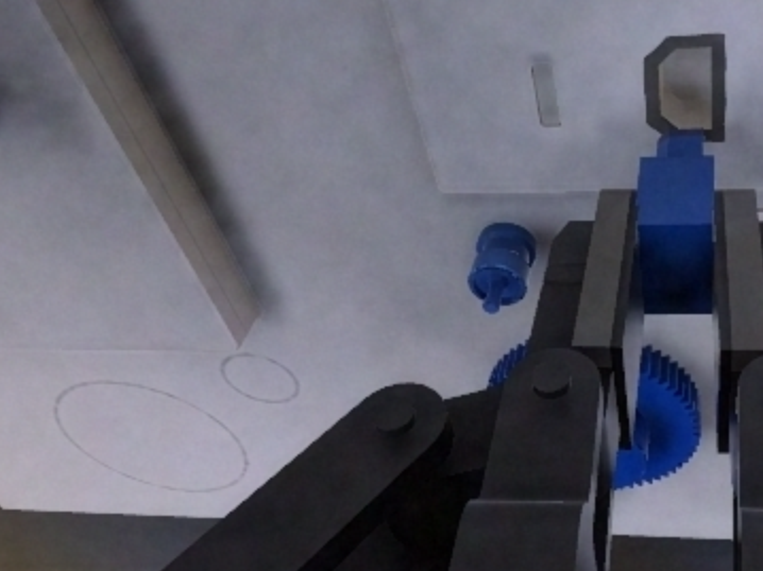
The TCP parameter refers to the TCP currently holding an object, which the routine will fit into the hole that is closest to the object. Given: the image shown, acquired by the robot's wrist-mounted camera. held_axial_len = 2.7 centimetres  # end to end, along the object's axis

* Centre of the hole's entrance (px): (686, 91)
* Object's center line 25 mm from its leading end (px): (677, 264)
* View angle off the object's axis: 39 deg

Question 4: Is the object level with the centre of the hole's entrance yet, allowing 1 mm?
No
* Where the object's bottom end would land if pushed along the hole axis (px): (684, 115)
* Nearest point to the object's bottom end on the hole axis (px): (683, 140)
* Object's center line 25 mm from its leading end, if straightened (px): (676, 258)

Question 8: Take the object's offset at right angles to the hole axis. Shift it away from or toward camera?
Toward

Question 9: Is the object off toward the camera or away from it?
away

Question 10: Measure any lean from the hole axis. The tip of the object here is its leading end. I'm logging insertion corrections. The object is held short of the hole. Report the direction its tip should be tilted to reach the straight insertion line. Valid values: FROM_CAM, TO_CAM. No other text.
FROM_CAM

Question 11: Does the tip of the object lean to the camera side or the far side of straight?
It leans to the camera side, by 3°.

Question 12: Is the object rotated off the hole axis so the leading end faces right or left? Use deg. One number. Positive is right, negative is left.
-1
